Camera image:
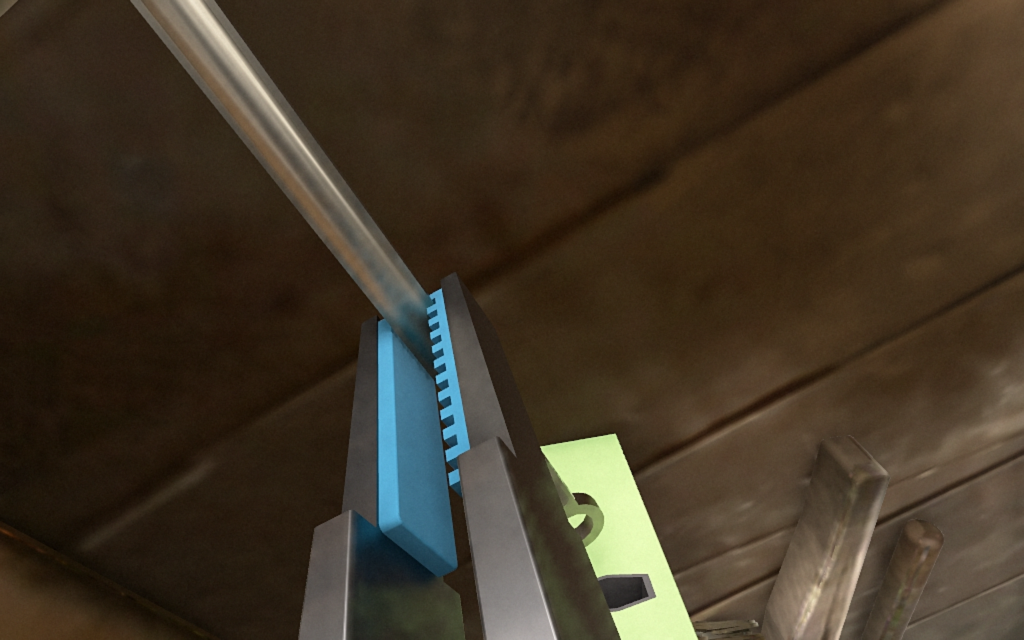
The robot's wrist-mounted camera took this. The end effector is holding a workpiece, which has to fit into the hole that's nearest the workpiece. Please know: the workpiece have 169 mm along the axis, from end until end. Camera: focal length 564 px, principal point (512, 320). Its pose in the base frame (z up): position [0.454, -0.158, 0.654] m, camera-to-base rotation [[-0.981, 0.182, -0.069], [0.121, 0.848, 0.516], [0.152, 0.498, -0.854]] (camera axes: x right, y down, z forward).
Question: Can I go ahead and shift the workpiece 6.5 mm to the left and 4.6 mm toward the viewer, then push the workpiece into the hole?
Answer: No. That move goes the wrong way. Tilt the workpiece's tail end 20 degrees to the right and 6 degrees away from the viewer, pivoting on its leading end. Shift the workpiece 6.5 mm to the right and 4.6 mm toward the viewer. Then slide it straight in.

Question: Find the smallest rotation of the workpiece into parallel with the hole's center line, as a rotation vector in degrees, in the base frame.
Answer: [1, 0, -21]

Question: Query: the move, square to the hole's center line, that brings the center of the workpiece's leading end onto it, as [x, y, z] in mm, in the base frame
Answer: [-5.3, 0.0, 5.9]

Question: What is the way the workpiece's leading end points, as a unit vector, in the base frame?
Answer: [-0.35, 0.94, -0.02]

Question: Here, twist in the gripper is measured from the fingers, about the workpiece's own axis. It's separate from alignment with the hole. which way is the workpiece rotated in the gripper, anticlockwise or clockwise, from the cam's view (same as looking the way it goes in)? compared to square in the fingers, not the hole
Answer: anticlockwise

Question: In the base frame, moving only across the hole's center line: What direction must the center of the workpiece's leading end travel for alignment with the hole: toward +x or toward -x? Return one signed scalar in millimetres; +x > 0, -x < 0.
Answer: -5.3

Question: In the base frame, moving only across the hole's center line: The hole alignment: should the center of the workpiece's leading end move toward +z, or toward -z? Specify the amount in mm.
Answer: 5.9 mm +z
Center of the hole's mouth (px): (611, 592)
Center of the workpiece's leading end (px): (584, 539)
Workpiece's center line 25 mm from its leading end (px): (545, 487)
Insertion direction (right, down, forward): [0.12, 0.85, 0.52]
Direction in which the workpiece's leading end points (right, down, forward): [0.46, 0.72, 0.53]
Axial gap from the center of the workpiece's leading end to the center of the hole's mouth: 17.0 mm
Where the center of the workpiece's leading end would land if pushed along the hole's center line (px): (587, 578)
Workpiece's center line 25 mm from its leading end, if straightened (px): (578, 474)
